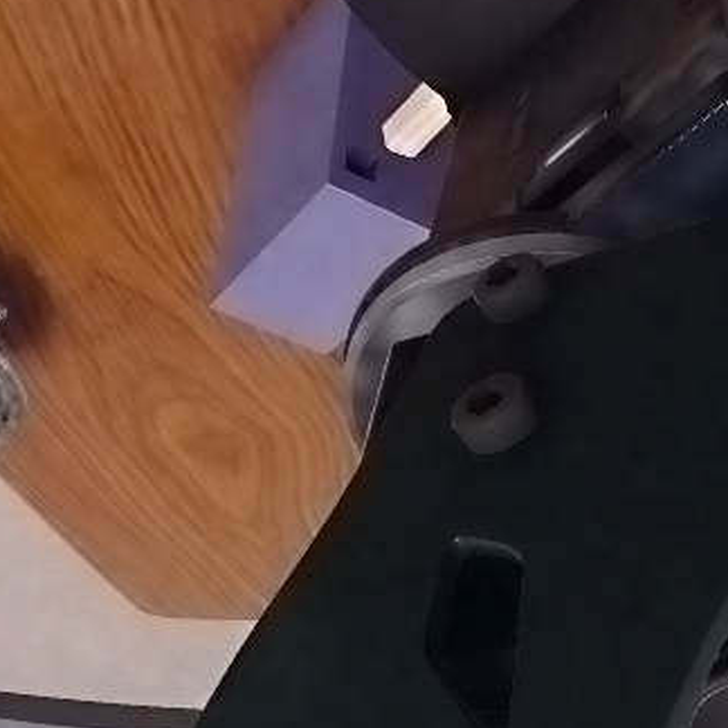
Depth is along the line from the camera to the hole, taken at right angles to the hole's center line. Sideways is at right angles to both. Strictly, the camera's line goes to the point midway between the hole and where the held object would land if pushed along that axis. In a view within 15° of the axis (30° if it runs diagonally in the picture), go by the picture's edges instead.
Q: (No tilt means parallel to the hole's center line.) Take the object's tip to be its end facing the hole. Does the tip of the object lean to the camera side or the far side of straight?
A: It leans to the camera side, by 5°.
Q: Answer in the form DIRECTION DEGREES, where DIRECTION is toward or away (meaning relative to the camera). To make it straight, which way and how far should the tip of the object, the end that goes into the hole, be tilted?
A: away 5
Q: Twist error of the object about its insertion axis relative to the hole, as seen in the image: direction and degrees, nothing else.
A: counterclockwise 9°
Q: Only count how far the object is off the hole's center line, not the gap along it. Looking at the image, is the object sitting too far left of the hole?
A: No
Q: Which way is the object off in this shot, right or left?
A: It's off to the right.
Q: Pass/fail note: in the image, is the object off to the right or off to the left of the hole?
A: Off to the right
